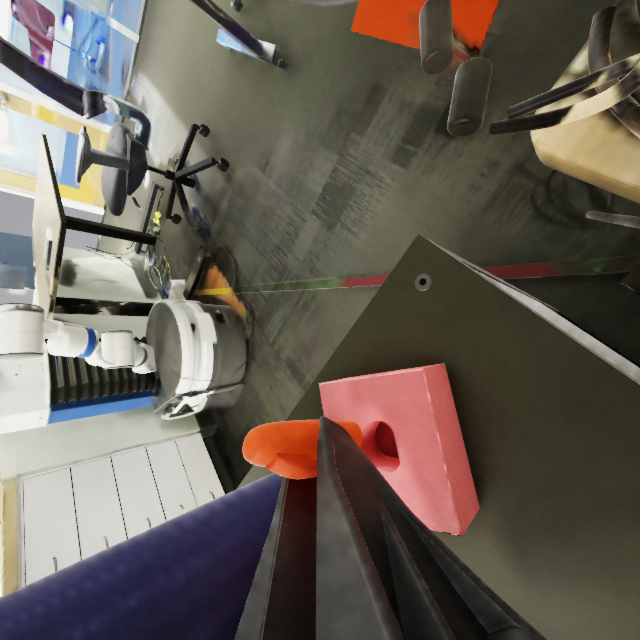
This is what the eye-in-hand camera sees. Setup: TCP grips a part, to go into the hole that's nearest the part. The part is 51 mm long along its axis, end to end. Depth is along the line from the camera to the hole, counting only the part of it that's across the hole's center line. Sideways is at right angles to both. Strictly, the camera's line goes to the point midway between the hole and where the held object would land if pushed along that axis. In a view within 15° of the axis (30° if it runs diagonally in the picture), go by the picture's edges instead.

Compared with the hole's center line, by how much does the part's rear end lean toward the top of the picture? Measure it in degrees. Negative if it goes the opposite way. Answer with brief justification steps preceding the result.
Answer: Leading end at (346, 445)
50 mm back along its center line: (252, 446)
If it were straight, that would be at (255, 489)
The difference has a component of 39.6 px toward the top of the picture
At about 3.13 px/mm, that's 39.6 / 3.13 = 12.7 mm
Its rear end leans asin(12.7 / 50) = 15° that way, so its leading end points toward the bottom of the picture
So: 15
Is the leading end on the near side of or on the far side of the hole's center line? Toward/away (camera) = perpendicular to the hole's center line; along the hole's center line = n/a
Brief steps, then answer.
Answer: Leading end at (346, 445), hole at (377, 445)
Gap along the axis ≈ 15.4 mm
Pushed straight in, it lands at (365, 436)
Its miss has a component of 6.4 px to the far side
Scale that way ≈ 1.62 px/mm
Offset = 6.4 / 1.62 = 4.0 mm
So: Far side
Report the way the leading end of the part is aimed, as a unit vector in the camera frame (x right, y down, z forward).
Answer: [0.71, 0.27, 0.65]
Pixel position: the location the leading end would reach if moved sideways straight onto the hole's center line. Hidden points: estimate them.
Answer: (358, 456)
